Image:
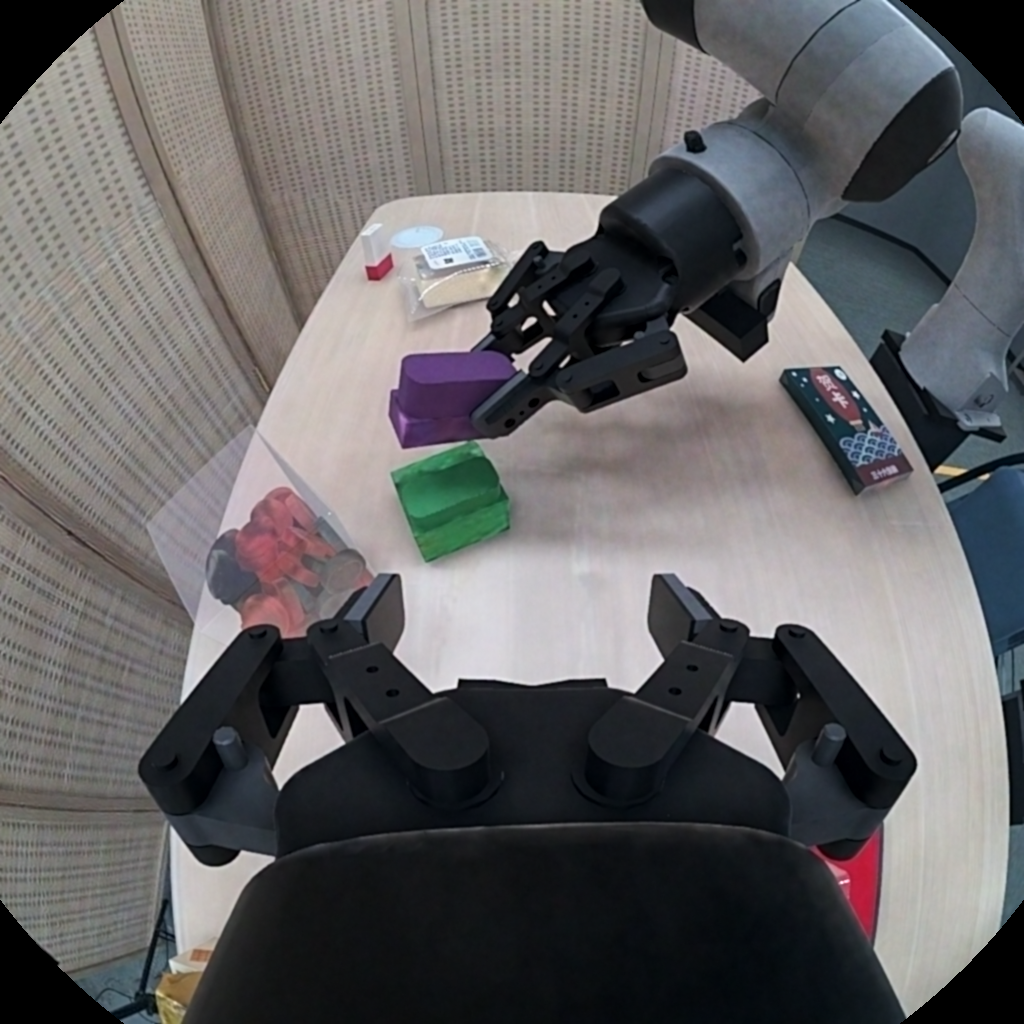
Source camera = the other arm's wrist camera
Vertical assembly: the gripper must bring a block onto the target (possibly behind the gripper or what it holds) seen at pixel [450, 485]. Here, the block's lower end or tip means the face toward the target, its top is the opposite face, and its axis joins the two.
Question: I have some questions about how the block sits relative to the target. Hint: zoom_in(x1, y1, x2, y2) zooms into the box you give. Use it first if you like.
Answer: zoom_in(330, 320, 580, 570)
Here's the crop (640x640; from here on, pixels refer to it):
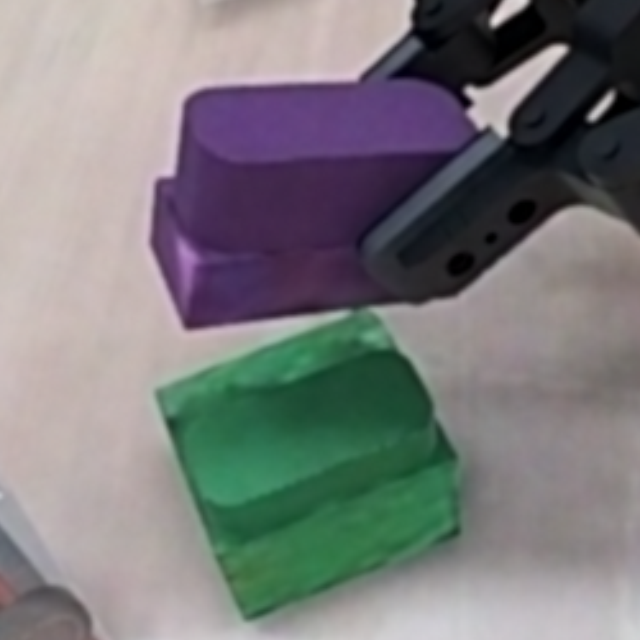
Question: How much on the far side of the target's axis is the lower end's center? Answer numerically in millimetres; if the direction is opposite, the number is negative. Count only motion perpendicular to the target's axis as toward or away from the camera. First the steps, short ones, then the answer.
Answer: Lower end at [304, 269], target at [307, 423]
Gap along the axis ≈ 31.9 mm
Pushed straight on, it lands at [320, 357]
Its miss has a component of 62.0 px further from the camera
Scale that way ≈ 3.41 px/mm
Offset = 62.0 / 3.41 = 18.2 mm
=> 18.2
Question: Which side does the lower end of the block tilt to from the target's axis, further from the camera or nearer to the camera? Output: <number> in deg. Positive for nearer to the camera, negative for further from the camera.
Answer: 8
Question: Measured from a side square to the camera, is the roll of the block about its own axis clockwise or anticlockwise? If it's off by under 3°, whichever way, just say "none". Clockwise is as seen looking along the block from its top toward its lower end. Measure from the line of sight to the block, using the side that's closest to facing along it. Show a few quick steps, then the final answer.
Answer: Across its lower end, its midline runs from [165, 285] to [432, 256]
Square to the camera, that would run from [163, 243] to [445, 296]
So it's rolled about 27° anticlockwise
=> Anticlockwise
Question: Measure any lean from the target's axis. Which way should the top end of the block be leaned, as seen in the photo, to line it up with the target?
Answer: Left
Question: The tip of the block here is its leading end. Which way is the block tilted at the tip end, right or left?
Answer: Left
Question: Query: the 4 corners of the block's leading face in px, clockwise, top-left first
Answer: [147, 242], [406, 217], [460, 298], [184, 333]
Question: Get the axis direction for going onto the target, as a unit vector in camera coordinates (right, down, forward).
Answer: [0.01, 0.51, 0.86]
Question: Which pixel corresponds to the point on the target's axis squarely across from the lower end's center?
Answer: [288, 338]
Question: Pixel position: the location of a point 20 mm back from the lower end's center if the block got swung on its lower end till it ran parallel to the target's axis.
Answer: [293, 205]
